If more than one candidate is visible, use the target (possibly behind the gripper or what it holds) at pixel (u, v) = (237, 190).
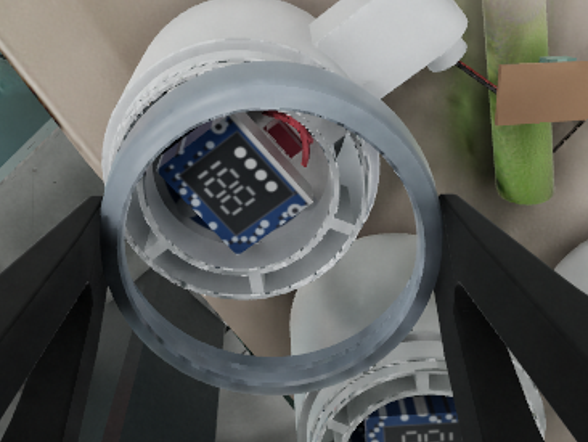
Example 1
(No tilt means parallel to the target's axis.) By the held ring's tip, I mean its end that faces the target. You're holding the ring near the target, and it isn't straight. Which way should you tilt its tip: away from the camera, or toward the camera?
toward
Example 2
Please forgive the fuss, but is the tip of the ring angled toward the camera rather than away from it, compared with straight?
No
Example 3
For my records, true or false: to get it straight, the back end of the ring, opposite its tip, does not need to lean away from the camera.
False
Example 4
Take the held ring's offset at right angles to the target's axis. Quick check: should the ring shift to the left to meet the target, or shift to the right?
It should shift to the left.
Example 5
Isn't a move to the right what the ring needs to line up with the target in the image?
No
